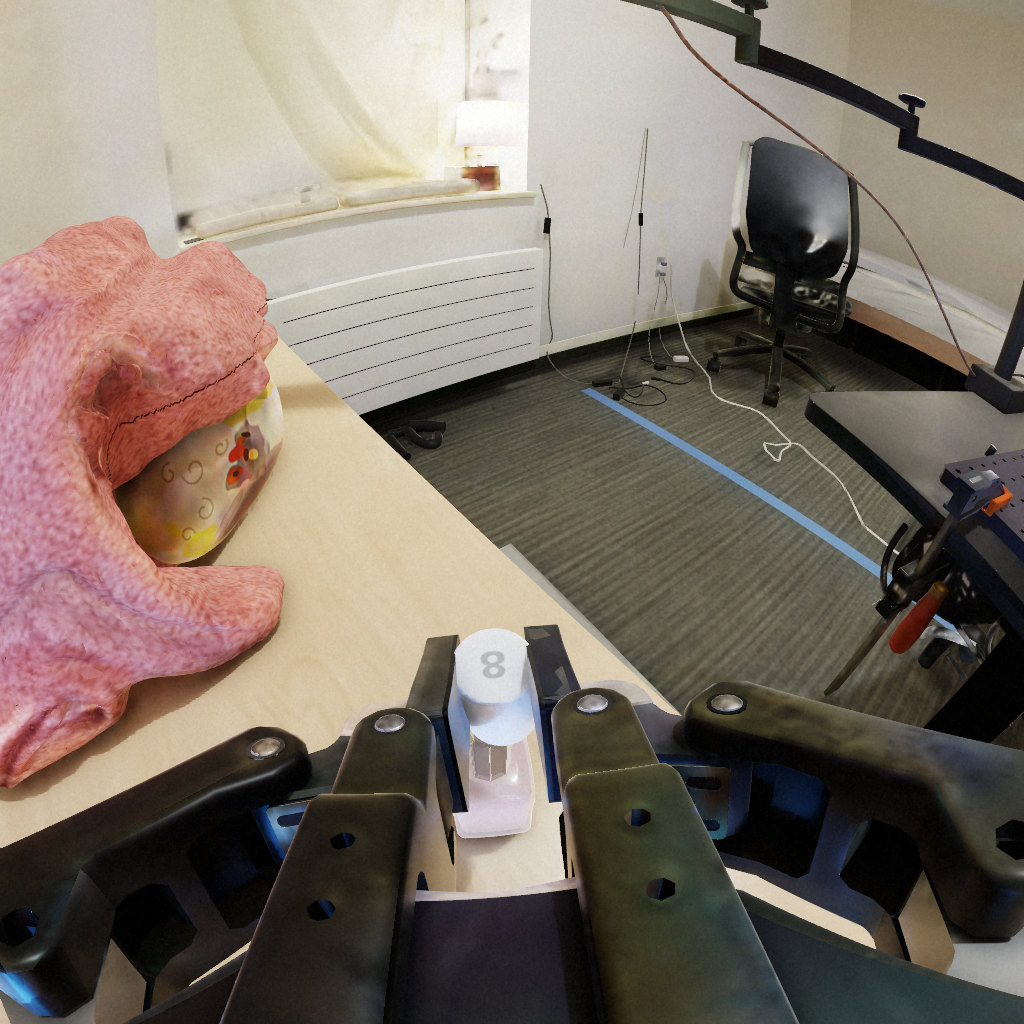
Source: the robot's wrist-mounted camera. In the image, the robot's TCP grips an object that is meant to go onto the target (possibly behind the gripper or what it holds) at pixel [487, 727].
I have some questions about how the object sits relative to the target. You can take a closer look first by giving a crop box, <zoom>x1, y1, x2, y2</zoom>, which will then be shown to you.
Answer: <zoom>390, 580, 600, 790</zoom>
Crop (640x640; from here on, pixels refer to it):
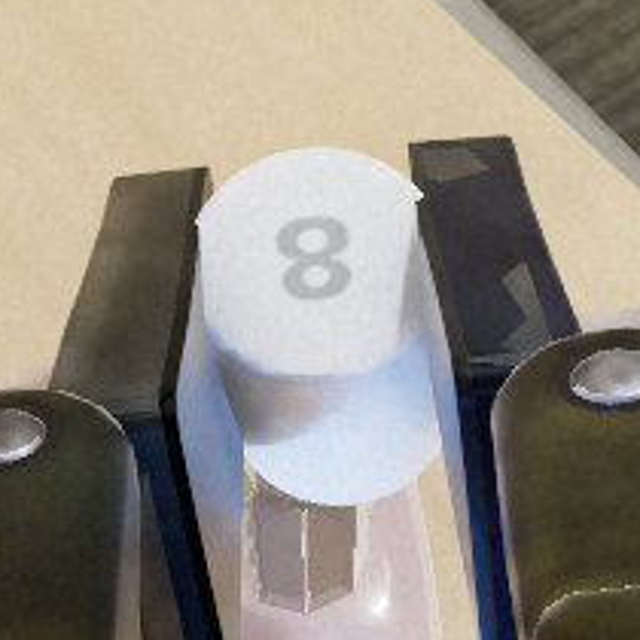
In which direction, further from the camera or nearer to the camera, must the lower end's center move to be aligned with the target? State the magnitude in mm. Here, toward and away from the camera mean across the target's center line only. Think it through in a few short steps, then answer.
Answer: Lower end at (341, 400), target at (295, 449)
Gap along the axis ≈ 16.3 mm
Pushed straight on, it lands at (341, 488)
Its miss has a component of 40.0 px nearer to the camera
Scale that way ≈ 9.87 px/mm
Offset = 40.0 / 9.87 = 4.1 mm
Answer: Further, 4.1 mm
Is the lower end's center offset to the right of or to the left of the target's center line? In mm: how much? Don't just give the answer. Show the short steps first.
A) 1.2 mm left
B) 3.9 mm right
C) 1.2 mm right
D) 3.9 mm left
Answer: Lower end at (341, 400), target at (295, 449)
Gap along the axis ≈ 16.3 mm
Pushed straight on, it lands at (341, 488)
Its miss has a component of 44.5 px to the right
Scale that way ≈ 11.36 px/mm
Offset = 44.5 / 11.36 = 3.9 mm
Answer: B
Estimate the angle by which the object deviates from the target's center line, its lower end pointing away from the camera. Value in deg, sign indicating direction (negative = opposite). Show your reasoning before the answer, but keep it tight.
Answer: If it were straight, the object would be seen about 29° from end-on
It's seen about 20° from end-on
Its top leans 29 - 20 = 9° nearer to the camera, so its lower end points further from the camera
Answer: +9
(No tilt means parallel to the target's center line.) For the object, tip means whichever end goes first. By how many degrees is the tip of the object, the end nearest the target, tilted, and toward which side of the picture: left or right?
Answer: 4° to the right
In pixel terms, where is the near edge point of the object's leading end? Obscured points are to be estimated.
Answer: (346, 506)
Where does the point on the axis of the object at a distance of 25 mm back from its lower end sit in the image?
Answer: (317, 274)
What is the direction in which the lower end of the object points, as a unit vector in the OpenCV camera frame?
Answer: [0.05, 0.66, 0.75]
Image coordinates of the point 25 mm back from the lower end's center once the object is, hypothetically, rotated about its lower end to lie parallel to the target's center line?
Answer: (341, 222)
